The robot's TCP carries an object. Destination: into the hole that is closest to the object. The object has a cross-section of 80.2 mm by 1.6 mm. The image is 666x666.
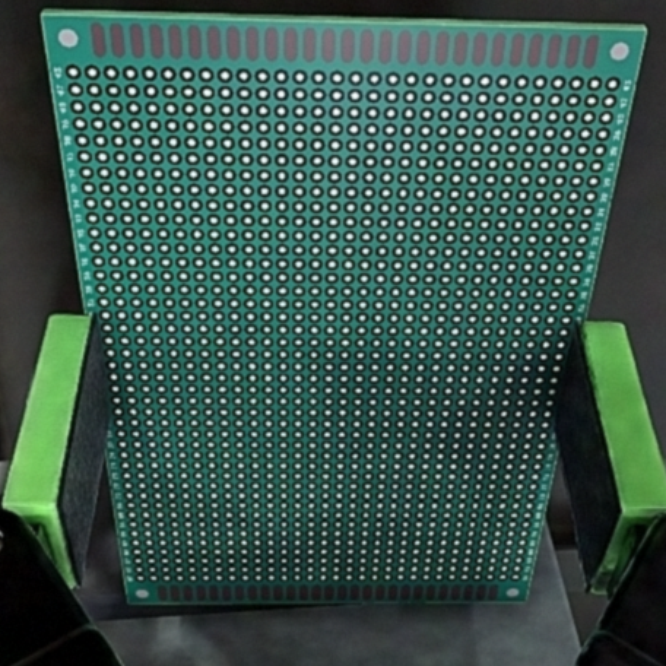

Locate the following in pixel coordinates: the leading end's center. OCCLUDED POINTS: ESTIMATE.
(328, 600)

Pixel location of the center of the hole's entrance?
(285, 595)

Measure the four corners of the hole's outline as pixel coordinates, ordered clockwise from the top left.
(75, 596), (485, 570), (491, 595), (72, 622)

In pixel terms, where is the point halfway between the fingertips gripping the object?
(337, 319)

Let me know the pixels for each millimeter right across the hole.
4.9

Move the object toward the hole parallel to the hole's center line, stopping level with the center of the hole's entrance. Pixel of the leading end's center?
(328, 605)

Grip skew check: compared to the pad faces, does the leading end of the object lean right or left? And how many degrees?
0°

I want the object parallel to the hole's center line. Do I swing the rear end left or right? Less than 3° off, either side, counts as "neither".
neither

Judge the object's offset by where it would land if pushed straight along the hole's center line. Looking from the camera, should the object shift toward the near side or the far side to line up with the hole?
Far side

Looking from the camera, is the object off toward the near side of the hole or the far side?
Near side

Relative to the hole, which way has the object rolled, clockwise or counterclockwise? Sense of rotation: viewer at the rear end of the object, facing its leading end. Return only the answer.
clockwise

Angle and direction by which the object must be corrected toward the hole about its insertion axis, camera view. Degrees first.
4° counterclockwise

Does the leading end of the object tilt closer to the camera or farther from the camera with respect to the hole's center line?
closer
